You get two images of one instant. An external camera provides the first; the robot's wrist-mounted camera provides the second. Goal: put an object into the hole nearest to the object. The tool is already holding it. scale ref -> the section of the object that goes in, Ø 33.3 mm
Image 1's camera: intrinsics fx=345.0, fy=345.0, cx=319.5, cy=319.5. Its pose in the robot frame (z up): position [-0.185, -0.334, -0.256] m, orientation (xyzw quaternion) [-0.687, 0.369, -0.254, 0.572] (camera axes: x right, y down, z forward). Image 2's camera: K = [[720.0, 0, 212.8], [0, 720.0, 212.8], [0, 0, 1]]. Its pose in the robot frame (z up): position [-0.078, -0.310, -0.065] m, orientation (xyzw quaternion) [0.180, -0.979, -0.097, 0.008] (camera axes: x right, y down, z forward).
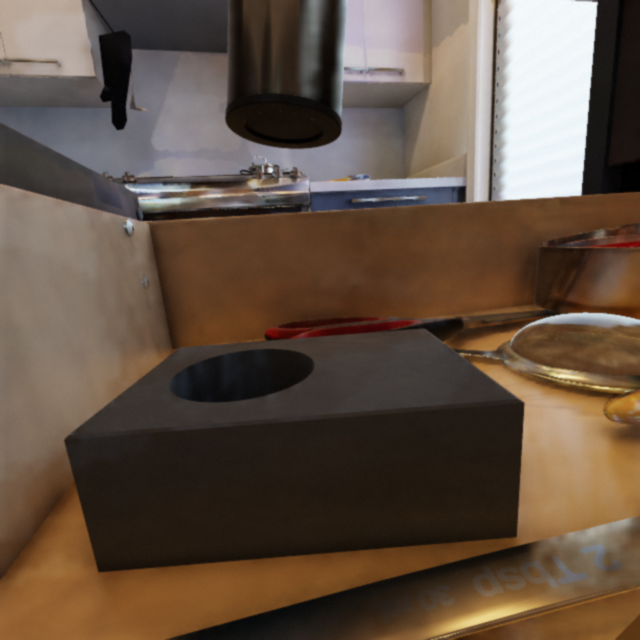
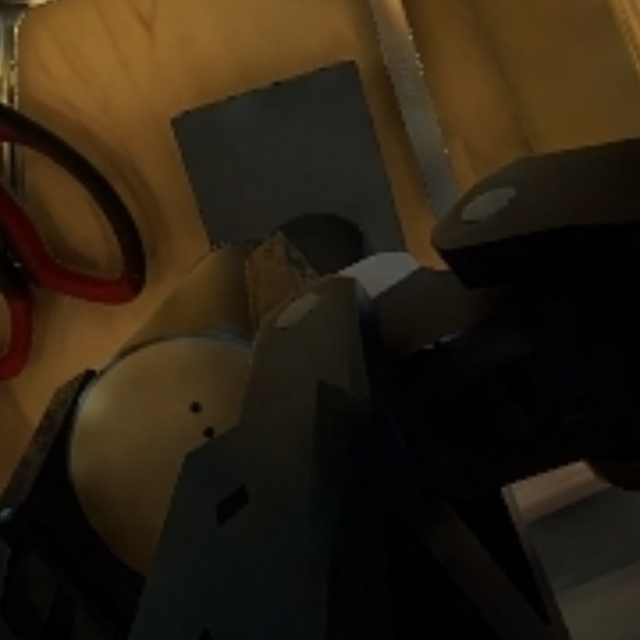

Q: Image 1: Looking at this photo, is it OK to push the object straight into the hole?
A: Not yet. Swing the object's back end 8° left and 3° towards the camera, pivoting on its leading end. Shift the object 18.3 mm left and 17.3 mm towards the camera. Then guide it straight in.
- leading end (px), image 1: [284, 129]
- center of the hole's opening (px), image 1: [244, 370]
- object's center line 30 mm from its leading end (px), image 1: [288, 13]
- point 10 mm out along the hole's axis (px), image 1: [240, 335]
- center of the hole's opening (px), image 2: [317, 271]
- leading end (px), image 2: [251, 310]
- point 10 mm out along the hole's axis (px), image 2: [321, 280]
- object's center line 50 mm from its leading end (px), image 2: [230, 381]
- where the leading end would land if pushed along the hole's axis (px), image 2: [244, 243]
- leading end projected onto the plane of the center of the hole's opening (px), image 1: [303, 345]
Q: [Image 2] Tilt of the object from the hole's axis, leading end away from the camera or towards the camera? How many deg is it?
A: away, 7°
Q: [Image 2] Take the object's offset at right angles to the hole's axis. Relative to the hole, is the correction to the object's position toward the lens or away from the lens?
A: Away from the lens
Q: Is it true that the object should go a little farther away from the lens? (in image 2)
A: Yes
